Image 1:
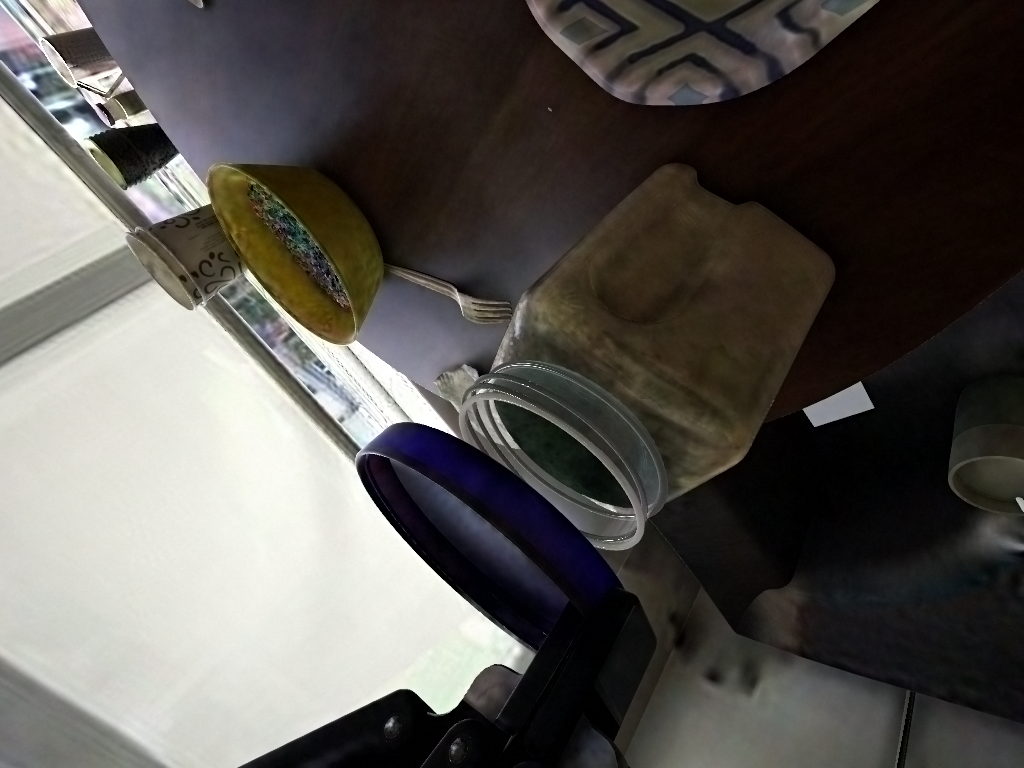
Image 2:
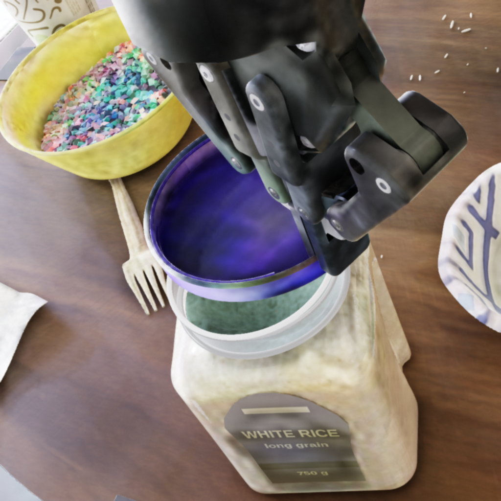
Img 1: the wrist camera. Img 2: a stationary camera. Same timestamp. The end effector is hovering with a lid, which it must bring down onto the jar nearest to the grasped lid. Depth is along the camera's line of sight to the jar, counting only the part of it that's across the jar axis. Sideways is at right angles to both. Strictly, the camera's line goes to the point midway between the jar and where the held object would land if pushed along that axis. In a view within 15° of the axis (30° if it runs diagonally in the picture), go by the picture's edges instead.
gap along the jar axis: 33 mm
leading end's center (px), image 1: (498, 536)
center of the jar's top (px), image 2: (248, 261)
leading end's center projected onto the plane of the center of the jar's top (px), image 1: (555, 461)

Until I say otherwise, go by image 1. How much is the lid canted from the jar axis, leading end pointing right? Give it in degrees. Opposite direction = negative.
+1
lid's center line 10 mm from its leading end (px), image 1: (479, 561)
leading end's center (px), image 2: (264, 209)

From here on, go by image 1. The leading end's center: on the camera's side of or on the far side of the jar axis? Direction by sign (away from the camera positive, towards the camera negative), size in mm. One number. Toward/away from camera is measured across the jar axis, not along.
-19

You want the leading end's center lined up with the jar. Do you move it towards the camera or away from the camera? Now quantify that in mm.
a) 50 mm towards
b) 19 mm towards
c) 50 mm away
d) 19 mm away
d
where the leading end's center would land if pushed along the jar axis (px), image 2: (287, 255)
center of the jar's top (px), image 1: (541, 478)
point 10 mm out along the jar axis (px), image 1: (527, 497)
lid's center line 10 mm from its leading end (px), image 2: (257, 194)
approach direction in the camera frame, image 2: [0.33, 0.60, 0.73]
